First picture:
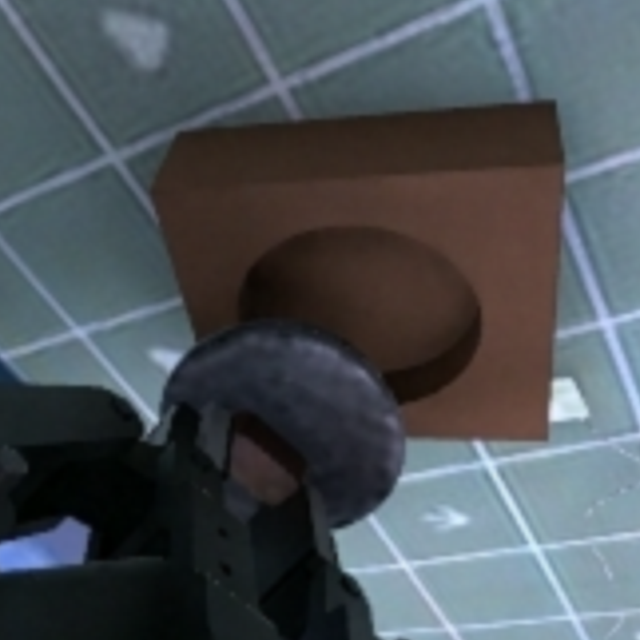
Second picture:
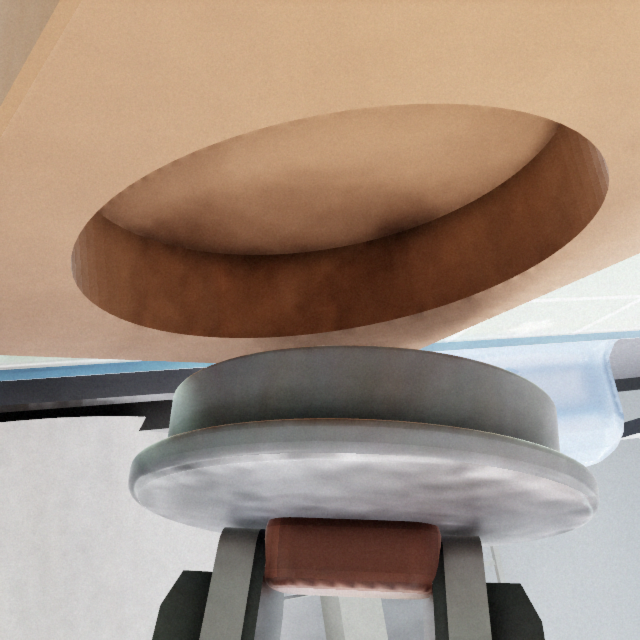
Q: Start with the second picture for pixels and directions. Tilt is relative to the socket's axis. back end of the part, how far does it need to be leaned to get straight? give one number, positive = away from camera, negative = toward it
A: +8°

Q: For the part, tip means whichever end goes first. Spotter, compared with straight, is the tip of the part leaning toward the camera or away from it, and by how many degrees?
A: Away from the camera, 8°

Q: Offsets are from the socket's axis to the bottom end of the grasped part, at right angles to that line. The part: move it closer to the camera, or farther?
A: Closer

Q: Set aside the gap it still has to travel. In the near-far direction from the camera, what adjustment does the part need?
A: Move it nearer the camera.

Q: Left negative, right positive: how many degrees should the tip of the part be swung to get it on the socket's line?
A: -11°

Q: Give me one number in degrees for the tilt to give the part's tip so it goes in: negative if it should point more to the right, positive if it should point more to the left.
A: +11°

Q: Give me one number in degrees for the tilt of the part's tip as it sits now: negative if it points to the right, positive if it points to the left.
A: -11°
